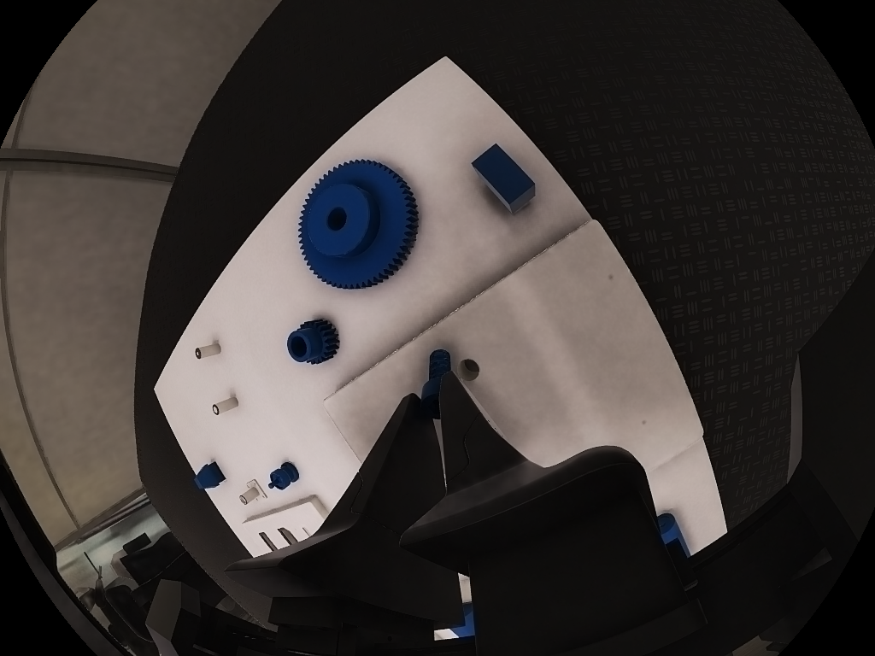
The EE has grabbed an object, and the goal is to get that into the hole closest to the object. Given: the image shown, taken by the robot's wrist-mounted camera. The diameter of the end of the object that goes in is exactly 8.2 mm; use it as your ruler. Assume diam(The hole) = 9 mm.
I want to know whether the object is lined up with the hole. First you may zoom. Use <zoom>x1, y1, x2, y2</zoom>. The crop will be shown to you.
<zoom>390, 290, 520, 420</zoom>
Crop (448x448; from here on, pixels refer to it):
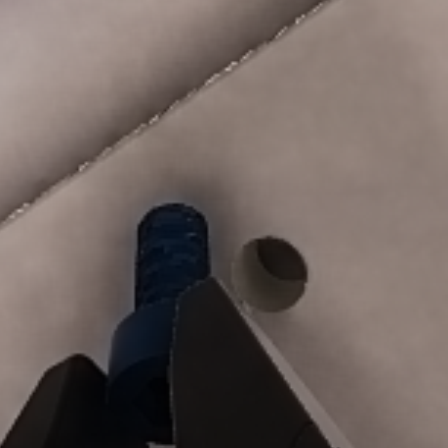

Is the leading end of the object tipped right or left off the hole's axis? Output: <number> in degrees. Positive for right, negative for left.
-15

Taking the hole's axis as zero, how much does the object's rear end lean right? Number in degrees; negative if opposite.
15

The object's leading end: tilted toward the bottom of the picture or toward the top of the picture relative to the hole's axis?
up

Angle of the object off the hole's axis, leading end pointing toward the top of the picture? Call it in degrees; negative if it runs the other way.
23

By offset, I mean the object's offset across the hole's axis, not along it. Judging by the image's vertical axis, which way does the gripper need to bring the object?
Down

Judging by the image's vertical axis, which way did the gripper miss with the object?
Up

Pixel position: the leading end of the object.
(172, 230)

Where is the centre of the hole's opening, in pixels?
(268, 275)

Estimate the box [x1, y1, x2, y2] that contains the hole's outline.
[231, 237, 306, 311]

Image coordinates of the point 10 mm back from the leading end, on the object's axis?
(172, 285)

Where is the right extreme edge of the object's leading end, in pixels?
(208, 227)

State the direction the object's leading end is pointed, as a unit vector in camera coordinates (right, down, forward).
[0.00, -0.52, 0.86]

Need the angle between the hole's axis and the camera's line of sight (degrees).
19°

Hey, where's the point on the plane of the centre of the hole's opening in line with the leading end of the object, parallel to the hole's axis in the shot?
(181, 224)

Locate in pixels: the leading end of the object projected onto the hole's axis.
(262, 283)
